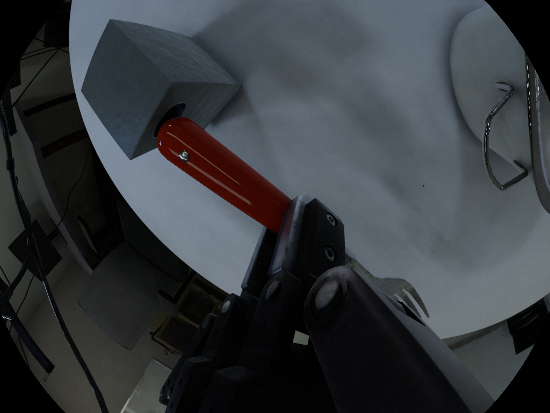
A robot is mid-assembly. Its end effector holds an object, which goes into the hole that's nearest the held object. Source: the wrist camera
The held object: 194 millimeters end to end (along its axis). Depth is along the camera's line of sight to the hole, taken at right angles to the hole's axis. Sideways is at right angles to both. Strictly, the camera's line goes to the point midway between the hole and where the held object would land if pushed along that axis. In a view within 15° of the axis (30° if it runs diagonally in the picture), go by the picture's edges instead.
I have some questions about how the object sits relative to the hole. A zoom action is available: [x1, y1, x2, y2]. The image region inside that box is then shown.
[100, 50, 290, 240]
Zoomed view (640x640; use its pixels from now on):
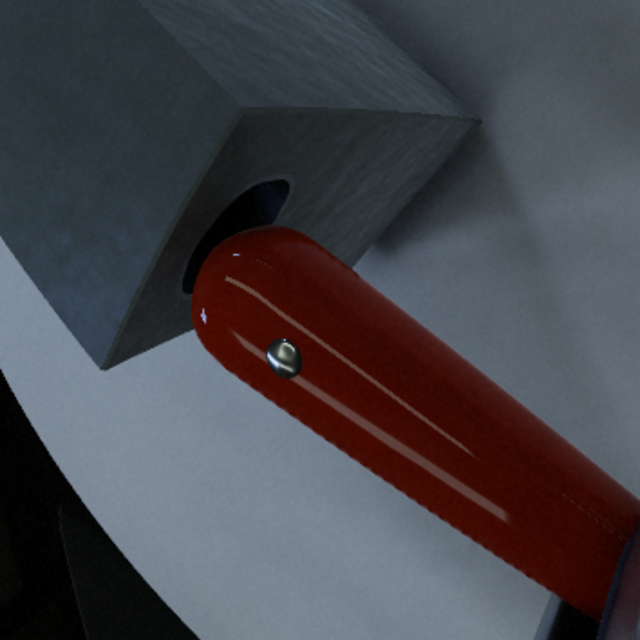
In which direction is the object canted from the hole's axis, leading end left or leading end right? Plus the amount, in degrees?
Left, 11°
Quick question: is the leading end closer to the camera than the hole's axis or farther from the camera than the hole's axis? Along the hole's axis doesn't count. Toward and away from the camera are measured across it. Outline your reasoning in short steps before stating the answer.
Leading end at (210, 263), hole at (234, 237)
Gap along the axis ≈ 3.1 mm
Pushed straight in, it lands at (196, 246)
Its miss has a component of 19.9 px closer to the camera
Scale that way ≈ 3.08 px/mm
Offset = 19.9 / 3.08 = 6.5 mm
=> Closer
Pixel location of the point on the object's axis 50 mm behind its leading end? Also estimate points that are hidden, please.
(543, 503)
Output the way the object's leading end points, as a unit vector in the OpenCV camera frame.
[-0.78, -0.57, -0.26]
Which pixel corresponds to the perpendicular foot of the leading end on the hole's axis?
(248, 253)
